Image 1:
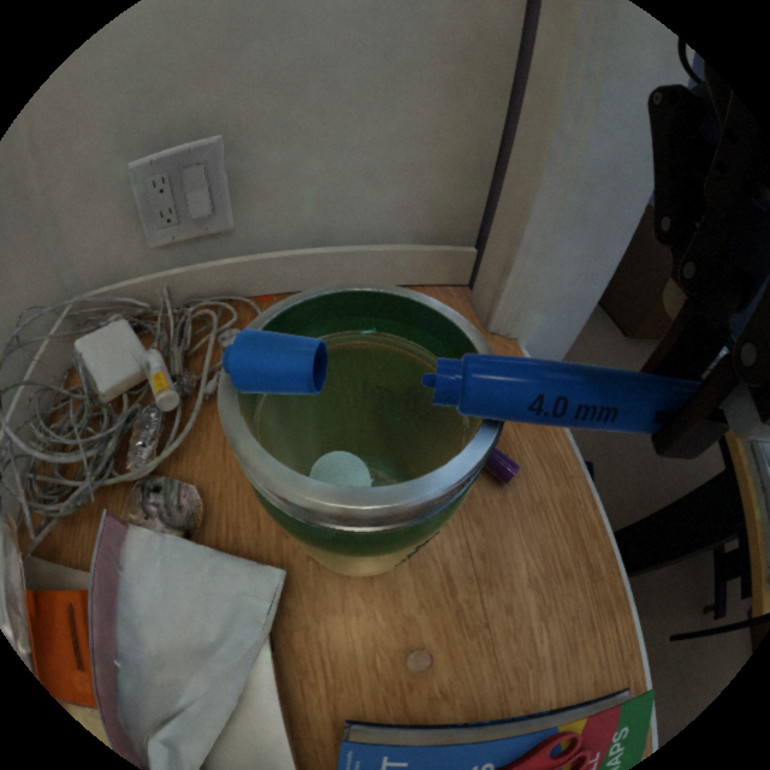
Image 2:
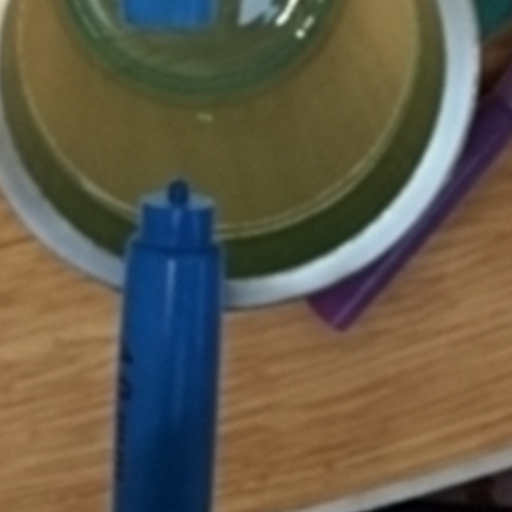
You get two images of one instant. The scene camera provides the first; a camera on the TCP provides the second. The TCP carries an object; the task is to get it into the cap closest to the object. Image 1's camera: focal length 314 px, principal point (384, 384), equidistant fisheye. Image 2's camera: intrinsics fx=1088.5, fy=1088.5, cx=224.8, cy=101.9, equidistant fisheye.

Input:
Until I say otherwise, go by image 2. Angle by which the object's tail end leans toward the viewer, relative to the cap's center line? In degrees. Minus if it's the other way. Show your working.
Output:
Leading end at (179, 178)
50 mm back along its center line: (164, 457)
If it were straight, that would be at (181, 448)
The difference has a component of 9.5 px toward the viewer
At about 2.77 px/mm, that's 9.5 / 2.77 = 3.4 mm
Its tail end leans asin(3.4 / 50) = 4° that way, so its leading end points away from the viewer
So: 4
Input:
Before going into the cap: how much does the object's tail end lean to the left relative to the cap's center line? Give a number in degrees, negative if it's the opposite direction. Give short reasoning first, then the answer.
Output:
Leading end at (179, 178)
50 mm back along its center line: (164, 457)
If it were straight, that would be at (181, 448)
The difference has a component of 17.4 px to the left
At about 5.69 px/mm, that's 17.4 / 5.69 = 3.1 mm
Its tail end leans asin(3.1 / 50) = 4° that way, so its leading end points to the right
So: 4
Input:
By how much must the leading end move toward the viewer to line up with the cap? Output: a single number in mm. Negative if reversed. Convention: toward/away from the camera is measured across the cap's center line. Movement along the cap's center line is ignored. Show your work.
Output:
Image 2: leading end at (179, 178), cap at (168, 21)
Image 1: leading end at (421, 379), cap at (320, 367)
Let g be the gap along the axis, d the offset away from image 2's camera, and s the offset to the right in image 2
s ≈ 1.7 mm
In image 2 it looks 25.4 mm out along the axis: 0.99 g - 0.12 d = 25.4
In image 1 it looks 0.7 mm across the axis (down is positive): 0.66 d - 0.76 s = 0.7
Solving: g = 26.0 mm, d = 3.0 mm
So: 3.0
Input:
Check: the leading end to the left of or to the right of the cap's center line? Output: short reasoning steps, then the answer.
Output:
Leading end at (179, 178), cap at (168, 21)
Gap along the axis ≈ 26.0 mm
Pushed straight in, it lands at (178, 19)
Its miss has a component of 10.8 px to the right
Scale that way ≈ 6.39 px/mm
Offset = 10.8 / 6.39 = 1.7 mm
So: Right
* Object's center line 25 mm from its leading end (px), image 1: (514, 389)
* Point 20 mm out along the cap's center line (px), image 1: (398, 374)
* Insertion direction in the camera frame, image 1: [-0.99, -0.10, 0.06]
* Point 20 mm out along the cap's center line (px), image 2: (168, 147)
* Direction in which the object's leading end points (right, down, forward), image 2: [0.06, -0.99, -0.12]
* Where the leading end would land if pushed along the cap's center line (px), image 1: (323, 370)
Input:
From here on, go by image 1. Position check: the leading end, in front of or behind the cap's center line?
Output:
Behind
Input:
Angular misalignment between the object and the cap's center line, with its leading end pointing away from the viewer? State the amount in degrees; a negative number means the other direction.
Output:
5
